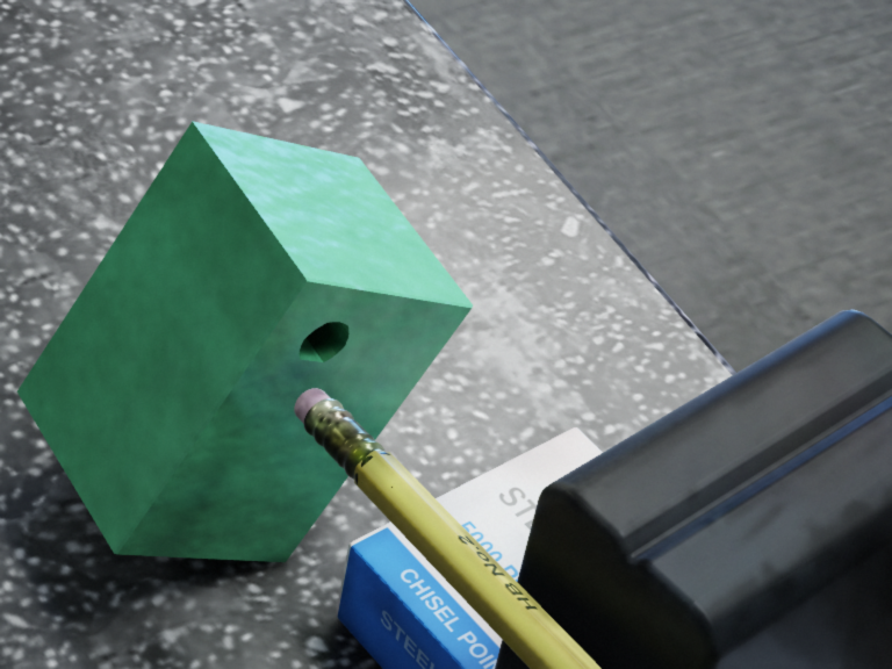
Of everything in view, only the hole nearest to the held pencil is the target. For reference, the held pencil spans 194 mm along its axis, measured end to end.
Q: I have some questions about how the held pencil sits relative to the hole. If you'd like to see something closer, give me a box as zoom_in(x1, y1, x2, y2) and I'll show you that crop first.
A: zoom_in(140, 210, 480, 550)
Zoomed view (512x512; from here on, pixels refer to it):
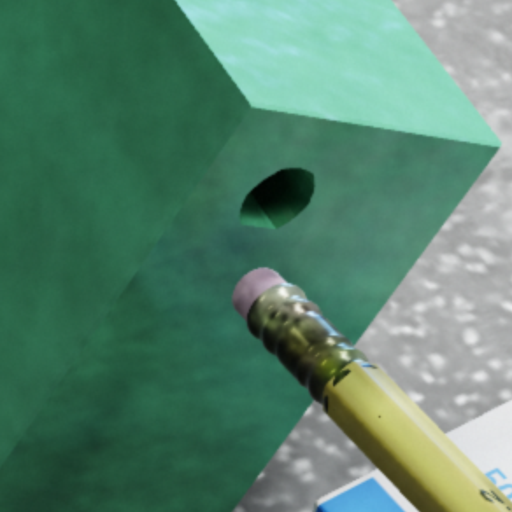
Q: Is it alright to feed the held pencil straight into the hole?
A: Not yet. Tilt the held pencil's rear end 7° left and 7° away from the camera, pivoting on its leading end. Move the held pencil 7.9 mm right and 0.9 mm toward the camera. Then guide it straight in.
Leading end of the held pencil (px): [252, 288]
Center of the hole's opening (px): [277, 200]
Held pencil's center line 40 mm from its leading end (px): [454, 497]
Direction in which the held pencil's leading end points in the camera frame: [-0.56, -0.53, 0.64]
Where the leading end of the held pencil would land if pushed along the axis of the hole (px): [222, 244]
